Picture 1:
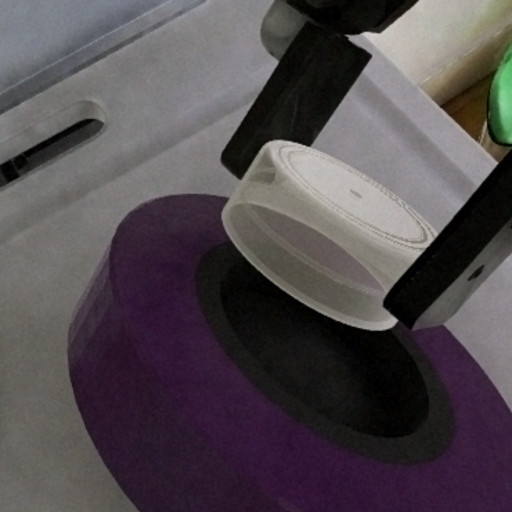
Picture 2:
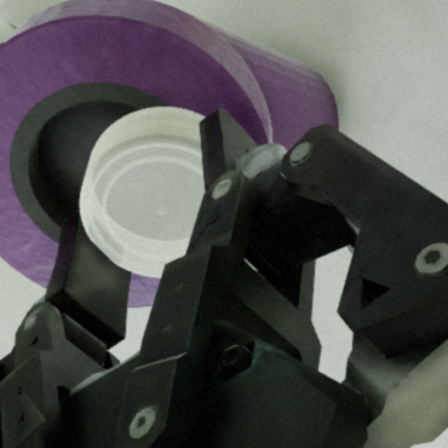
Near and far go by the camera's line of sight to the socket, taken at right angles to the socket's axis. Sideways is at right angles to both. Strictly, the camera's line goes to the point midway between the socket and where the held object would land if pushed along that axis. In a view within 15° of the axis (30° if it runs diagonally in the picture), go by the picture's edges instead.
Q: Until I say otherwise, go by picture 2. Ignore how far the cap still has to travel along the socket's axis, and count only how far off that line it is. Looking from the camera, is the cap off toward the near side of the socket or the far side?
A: Near side

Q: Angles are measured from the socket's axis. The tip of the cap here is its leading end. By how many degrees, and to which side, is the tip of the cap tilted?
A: 4° to the left

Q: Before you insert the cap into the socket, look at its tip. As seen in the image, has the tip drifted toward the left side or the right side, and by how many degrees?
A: The left side, 4 degrees

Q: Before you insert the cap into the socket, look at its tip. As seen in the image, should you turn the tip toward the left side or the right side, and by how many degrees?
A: The right side, 4 degrees

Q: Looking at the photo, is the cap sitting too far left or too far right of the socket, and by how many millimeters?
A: Too far right, 15.8 mm

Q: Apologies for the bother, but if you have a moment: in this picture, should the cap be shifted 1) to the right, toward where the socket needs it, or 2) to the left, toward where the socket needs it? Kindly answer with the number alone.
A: 2
